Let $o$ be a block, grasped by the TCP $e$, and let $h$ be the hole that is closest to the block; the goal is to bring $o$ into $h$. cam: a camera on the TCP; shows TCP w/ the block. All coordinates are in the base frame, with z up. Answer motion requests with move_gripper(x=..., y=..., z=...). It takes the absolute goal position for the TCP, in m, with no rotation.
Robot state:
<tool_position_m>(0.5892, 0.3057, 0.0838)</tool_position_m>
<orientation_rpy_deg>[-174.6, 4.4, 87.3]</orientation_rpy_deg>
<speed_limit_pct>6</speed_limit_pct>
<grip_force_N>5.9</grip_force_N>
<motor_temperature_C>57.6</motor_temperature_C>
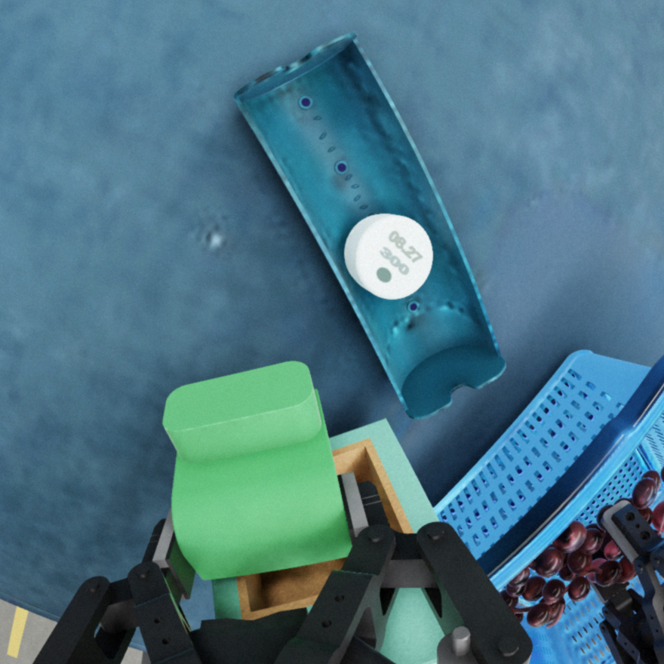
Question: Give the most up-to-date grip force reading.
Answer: 5.9 N
